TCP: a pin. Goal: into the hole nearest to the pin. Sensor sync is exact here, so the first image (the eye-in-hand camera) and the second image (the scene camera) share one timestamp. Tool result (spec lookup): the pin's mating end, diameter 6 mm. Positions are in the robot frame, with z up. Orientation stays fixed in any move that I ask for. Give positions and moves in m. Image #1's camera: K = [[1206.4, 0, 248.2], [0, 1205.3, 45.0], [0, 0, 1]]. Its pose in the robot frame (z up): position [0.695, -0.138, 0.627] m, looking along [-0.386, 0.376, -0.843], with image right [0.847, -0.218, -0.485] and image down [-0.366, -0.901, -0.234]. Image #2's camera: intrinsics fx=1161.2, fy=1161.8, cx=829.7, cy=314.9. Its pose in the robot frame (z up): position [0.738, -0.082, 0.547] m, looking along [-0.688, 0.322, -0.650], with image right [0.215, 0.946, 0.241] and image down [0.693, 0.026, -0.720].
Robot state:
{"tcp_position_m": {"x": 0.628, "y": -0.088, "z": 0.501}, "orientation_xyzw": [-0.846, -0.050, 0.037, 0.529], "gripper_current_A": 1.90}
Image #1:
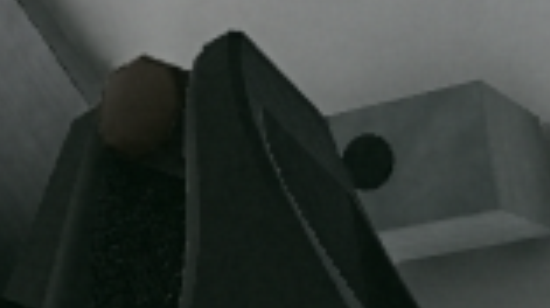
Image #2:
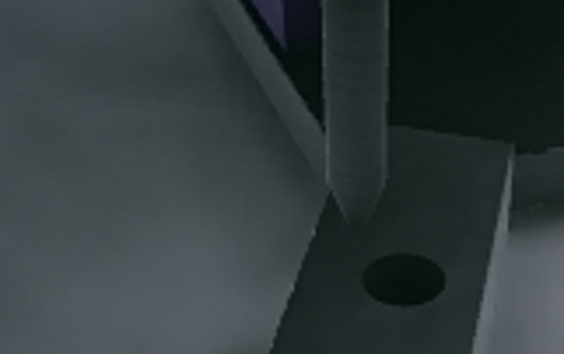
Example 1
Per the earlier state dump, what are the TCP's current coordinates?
{"x": 0.628, "y": -0.088, "z": 0.501}

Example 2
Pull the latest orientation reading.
[-0.846, -0.050, 0.037, 0.529]
